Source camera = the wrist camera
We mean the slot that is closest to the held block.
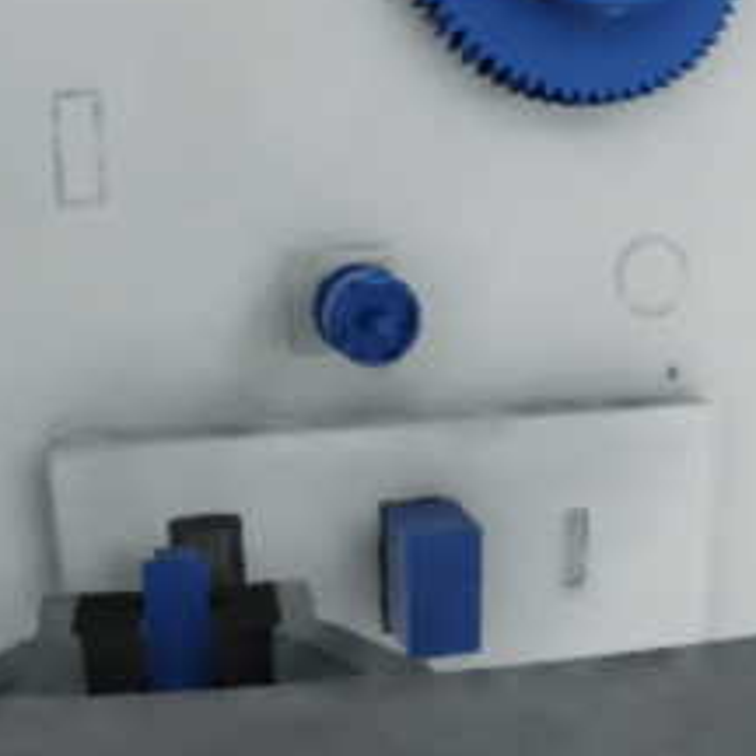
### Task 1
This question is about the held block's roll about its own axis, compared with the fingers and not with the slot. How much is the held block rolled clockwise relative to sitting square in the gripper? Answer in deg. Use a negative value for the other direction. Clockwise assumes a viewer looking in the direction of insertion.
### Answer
0
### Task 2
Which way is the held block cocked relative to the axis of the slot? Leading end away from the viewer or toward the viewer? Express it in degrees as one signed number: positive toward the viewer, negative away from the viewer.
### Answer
0
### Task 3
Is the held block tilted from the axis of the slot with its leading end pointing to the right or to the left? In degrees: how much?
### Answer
Right, 1°
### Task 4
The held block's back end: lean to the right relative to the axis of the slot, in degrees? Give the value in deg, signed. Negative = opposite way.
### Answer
-1
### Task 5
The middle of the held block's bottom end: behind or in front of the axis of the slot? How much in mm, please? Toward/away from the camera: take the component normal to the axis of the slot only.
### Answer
In front, 2 mm
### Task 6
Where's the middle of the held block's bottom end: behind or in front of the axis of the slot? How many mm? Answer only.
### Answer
In front, 2 mm
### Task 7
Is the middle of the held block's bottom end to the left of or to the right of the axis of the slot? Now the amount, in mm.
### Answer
Left, 5 mm
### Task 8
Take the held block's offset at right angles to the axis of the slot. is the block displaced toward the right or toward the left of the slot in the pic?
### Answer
toward the left
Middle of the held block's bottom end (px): (178, 602)
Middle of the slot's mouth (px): (208, 585)
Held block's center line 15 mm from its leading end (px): (179, 639)
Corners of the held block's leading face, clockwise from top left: (153, 547), (195, 545), (203, 654), (162, 657)
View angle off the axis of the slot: 21°
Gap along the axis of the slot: 10 mm
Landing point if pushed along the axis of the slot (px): (177, 579)
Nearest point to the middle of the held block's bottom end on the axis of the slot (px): (212, 607)
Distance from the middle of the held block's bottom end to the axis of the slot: 5 mm
